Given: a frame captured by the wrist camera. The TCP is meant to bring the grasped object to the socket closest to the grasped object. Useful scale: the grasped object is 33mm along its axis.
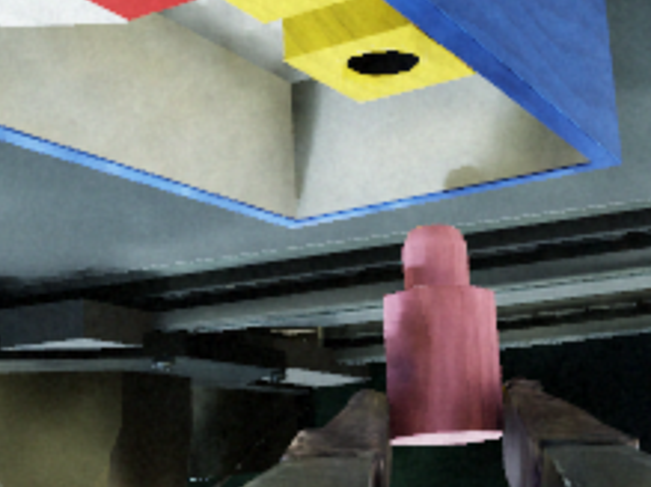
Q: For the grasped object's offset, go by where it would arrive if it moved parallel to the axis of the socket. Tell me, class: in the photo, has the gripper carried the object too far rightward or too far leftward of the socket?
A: It has carried it too far rightward.
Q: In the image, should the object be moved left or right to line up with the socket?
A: Left
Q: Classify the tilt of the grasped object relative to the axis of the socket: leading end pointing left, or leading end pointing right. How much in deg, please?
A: right, 0.5°
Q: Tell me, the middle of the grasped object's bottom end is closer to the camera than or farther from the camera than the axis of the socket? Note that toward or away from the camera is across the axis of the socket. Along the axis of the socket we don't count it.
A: farther
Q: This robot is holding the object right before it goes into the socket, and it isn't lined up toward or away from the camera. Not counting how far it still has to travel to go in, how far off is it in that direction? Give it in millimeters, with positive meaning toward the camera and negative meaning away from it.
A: -9 mm
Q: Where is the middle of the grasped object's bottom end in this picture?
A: (433, 231)
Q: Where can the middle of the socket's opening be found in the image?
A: (383, 68)
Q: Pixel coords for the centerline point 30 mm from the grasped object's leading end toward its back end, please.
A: (445, 419)
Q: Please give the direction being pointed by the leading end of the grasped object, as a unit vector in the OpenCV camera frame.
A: [-0.07, -0.97, 0.25]
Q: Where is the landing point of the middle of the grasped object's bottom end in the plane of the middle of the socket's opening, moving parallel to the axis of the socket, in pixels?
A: (422, 86)
